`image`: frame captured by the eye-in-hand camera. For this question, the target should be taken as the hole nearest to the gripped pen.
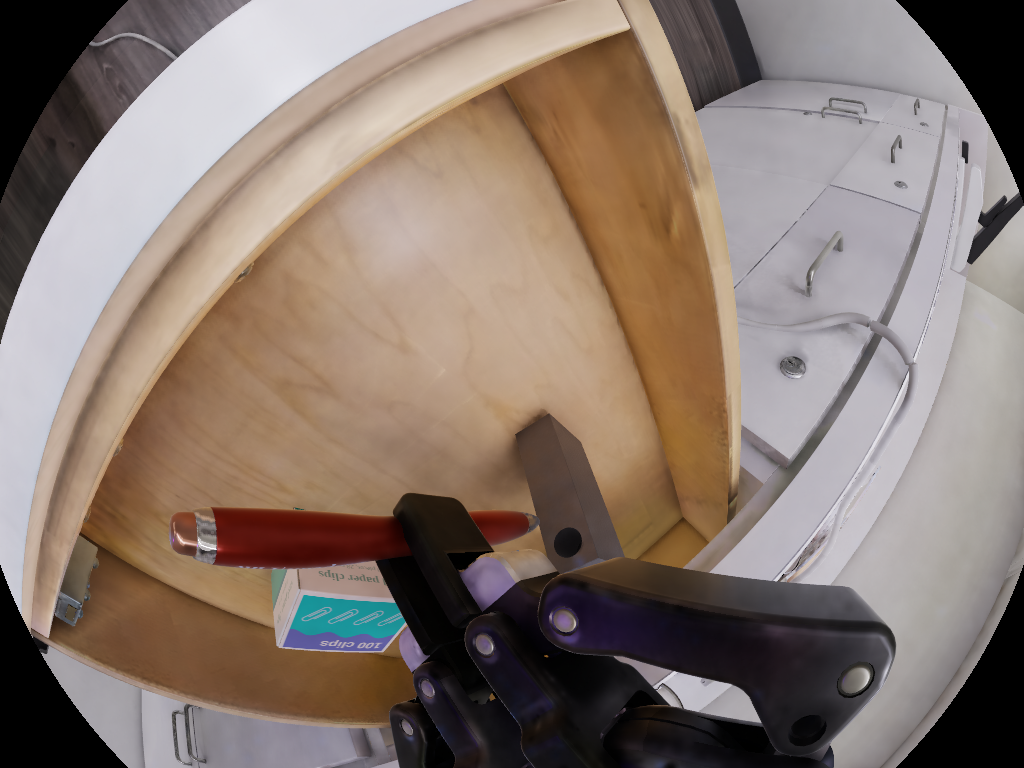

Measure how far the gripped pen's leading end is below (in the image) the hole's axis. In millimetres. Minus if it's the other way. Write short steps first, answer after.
Leading end at (536, 521), hole at (567, 542)
Gap along the axis ≈ 27.8 mm
Pushed straight in, it lands at (566, 534)
Its miss has a component of 6.7 px toward the top of the picture
Scale that way ≈ 2.04 px/mm
Offset = 6.7 / 2.04 = 3.3 mm
So: -3.3
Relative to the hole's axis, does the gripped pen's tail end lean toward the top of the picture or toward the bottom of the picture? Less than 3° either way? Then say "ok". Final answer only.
down
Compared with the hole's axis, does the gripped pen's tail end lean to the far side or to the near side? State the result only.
near side
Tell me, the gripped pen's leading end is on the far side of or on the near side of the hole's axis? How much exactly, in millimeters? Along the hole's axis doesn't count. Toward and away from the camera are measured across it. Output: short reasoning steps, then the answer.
Leading end at (536, 521), hole at (567, 542)
Gap along the axis ≈ 27.8 mm
Pushed straight in, it lands at (566, 534)
Its miss has a component of 4.3 px to the far side
Scale that way ≈ 1.76 px/mm
Offset = 4.3 / 1.76 = 2.4 mm
So: 2.4 mm to the far side
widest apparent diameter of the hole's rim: 31 px
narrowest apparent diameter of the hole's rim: 27 px
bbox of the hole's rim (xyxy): [554, 527, 581, 557]
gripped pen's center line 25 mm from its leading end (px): (505, 525)
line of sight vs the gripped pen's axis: 27°
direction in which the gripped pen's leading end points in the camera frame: [0.51, 0.25, 0.82]
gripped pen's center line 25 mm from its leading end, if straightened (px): (501, 505)
